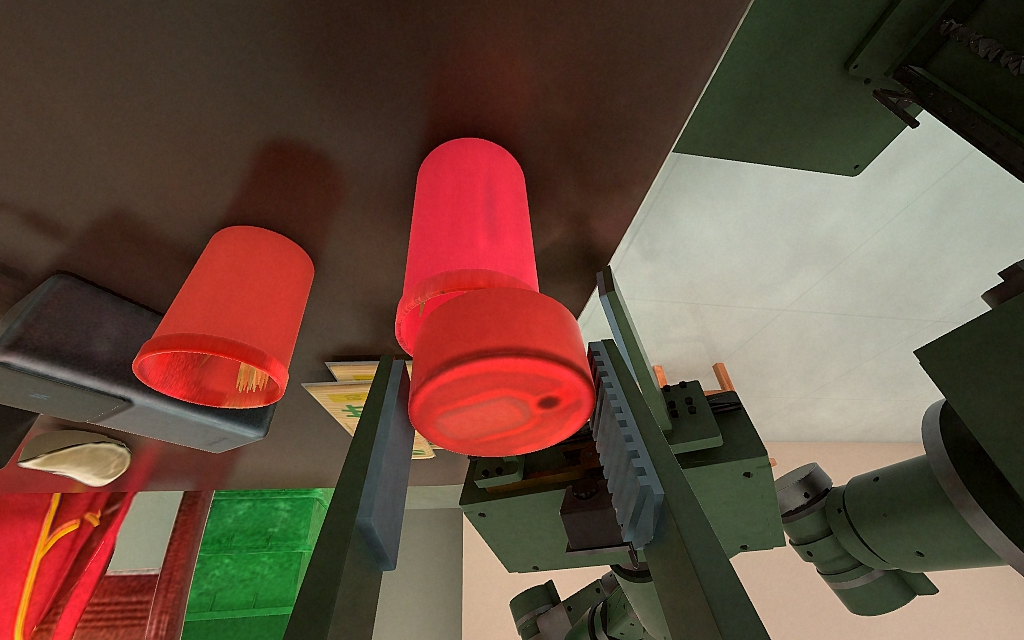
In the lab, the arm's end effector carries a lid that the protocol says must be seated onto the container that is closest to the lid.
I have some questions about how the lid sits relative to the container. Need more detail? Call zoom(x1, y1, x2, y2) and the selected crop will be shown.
zoom(290, 240, 620, 570)
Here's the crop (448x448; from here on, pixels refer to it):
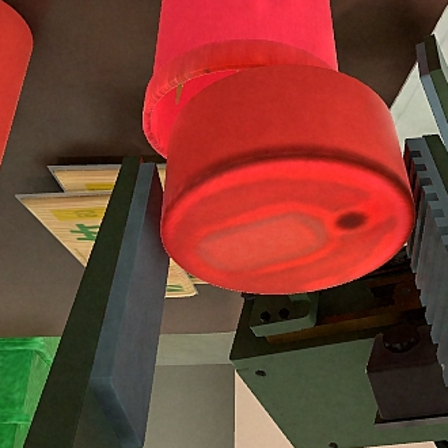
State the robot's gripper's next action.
Swing the lid's rear end 9° farther from the camera, pivoting on its leading end. Shift the lid 0.008 m left and 0.001 m farther from the camera. Then slide it straight on.
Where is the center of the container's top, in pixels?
[247, 131]
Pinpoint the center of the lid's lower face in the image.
[283, 150]
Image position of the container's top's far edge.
[251, 180]
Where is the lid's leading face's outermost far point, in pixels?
[283, 214]
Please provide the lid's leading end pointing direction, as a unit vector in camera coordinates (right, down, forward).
[-0.08, -0.70, 0.70]
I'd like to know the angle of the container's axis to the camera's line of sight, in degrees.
56°
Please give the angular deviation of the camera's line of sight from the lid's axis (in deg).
49°
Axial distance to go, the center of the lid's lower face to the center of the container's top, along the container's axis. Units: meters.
0.006 m
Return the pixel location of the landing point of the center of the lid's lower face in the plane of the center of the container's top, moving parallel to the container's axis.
[282, 128]
